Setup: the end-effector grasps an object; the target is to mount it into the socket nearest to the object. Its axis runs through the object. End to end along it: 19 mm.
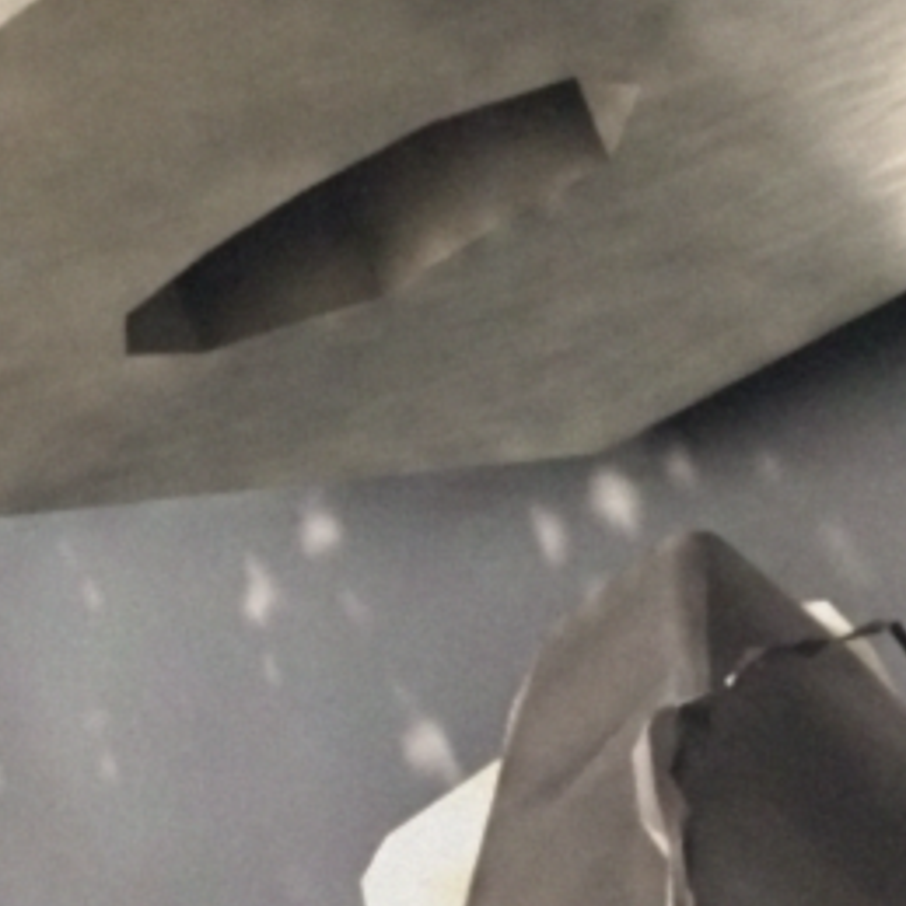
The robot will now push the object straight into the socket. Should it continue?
No. Tilt the object's rear end 4 degrees to the left and 9 degrees further from the camera, pivoting on its leading end. Then guide it straight in.
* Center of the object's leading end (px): (580, 725)
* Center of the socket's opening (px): (381, 226)
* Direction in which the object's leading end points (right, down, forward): [-0.44, -0.85, 0.28]
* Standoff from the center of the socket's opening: 1.60 cm
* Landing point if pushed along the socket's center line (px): (379, 227)
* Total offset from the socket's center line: 0.01 cm
